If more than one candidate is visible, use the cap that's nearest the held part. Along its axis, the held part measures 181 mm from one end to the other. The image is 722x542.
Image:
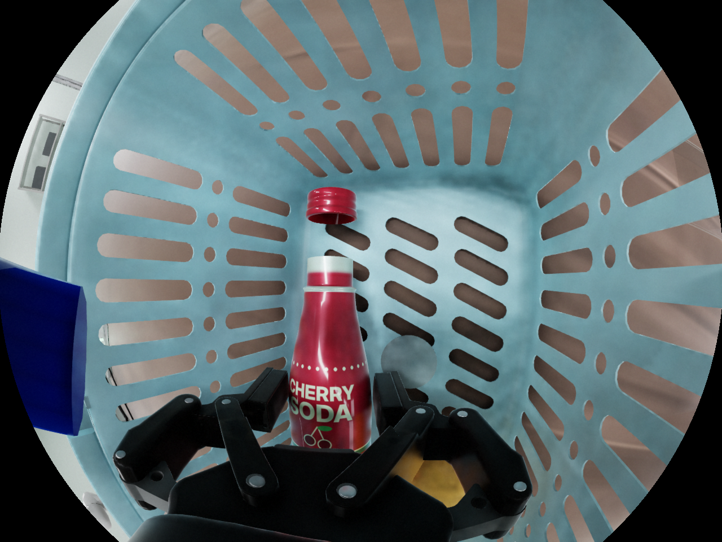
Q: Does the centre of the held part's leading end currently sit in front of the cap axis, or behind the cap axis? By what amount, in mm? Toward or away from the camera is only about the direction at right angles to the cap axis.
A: Can't tell exactly from this view: somewhere between 3.0 mm in front and 9.0 mm behind. I'd look again from closer, or from another side.

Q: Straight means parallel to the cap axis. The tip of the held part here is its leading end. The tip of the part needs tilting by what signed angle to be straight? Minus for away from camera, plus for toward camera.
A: +5°

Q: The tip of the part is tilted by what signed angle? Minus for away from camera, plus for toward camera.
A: -5°

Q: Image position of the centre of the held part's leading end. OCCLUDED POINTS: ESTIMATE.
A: (330, 259)

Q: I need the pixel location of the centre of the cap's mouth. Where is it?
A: (331, 219)

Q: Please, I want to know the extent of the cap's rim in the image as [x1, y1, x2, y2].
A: [308, 213, 354, 224]

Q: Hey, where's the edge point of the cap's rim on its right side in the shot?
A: (354, 219)

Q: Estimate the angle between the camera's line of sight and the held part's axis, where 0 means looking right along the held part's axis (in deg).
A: 81°

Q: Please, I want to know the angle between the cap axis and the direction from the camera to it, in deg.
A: 76°

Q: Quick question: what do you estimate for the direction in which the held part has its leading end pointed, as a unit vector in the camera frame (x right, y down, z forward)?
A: [0.01, -0.99, 0.11]

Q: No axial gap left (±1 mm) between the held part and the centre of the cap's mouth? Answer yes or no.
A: No

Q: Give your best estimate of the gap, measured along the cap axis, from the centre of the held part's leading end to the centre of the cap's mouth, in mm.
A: 25.5 mm

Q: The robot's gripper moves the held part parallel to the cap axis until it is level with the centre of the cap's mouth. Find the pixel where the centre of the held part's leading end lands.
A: (331, 220)

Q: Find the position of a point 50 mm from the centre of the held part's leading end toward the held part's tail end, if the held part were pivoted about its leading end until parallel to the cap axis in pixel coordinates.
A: (330, 338)

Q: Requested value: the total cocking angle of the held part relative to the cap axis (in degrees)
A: 5°
